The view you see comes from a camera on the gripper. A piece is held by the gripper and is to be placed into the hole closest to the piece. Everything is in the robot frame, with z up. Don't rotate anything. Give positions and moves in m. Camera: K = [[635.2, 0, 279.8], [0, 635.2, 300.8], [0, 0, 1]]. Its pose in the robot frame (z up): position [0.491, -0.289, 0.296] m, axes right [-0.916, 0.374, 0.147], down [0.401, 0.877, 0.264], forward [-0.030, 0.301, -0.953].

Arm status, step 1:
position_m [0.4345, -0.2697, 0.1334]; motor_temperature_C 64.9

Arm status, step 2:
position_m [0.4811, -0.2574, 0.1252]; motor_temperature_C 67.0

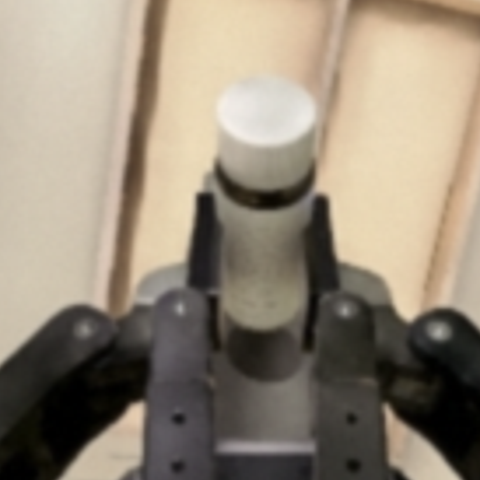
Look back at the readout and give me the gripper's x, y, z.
[0.4811, -0.2574, 0.1252]
